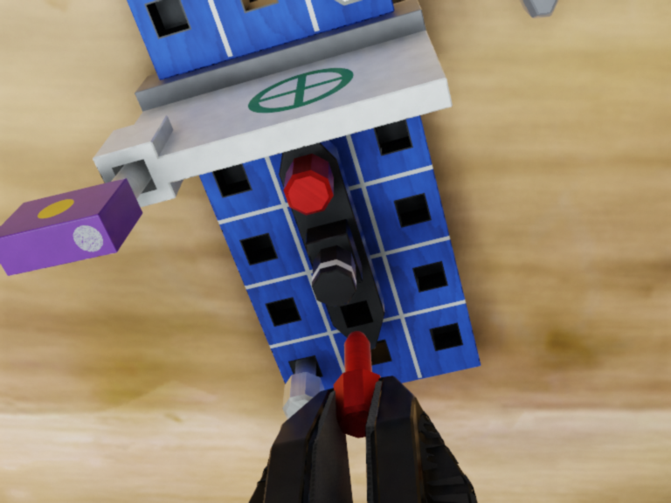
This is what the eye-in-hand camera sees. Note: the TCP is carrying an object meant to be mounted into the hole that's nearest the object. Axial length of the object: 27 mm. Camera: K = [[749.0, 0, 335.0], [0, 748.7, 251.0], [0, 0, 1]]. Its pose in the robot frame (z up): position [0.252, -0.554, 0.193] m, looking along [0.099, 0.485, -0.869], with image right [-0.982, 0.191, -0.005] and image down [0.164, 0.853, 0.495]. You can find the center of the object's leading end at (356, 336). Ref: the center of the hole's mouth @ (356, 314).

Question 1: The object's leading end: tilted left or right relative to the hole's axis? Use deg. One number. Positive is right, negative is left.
-1

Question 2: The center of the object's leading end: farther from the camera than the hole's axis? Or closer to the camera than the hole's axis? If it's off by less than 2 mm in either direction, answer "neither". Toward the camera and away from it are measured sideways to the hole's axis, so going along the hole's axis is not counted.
Closer

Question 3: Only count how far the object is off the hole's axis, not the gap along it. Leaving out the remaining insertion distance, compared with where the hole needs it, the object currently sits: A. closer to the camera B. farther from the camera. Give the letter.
A

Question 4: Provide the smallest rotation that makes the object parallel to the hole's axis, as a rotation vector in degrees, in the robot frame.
[9, -1, 0]

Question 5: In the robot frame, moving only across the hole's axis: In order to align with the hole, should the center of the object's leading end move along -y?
No

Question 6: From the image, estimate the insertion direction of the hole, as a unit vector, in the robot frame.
[0.00, 0.00, -1.00]

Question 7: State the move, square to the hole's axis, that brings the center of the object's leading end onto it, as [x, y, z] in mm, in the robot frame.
[1.0, 7.9, 0.0]

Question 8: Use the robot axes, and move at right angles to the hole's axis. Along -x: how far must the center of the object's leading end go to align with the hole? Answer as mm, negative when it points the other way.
-1

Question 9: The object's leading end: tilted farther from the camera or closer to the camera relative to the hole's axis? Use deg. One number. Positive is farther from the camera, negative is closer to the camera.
-9

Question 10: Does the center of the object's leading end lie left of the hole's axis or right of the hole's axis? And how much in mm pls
0 mm

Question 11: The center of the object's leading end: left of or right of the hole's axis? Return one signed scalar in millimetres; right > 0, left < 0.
0
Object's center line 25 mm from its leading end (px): (360, 417)
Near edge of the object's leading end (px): (356, 328)
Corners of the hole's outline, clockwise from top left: (339, 306), (366, 300), (373, 322), (347, 328)
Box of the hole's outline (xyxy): [339, 300, 373, 328]
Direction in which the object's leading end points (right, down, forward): [-0.01, -0.63, 0.78]
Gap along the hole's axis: 21 mm
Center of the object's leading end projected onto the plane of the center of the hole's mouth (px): (355, 290)
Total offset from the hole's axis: 8 mm
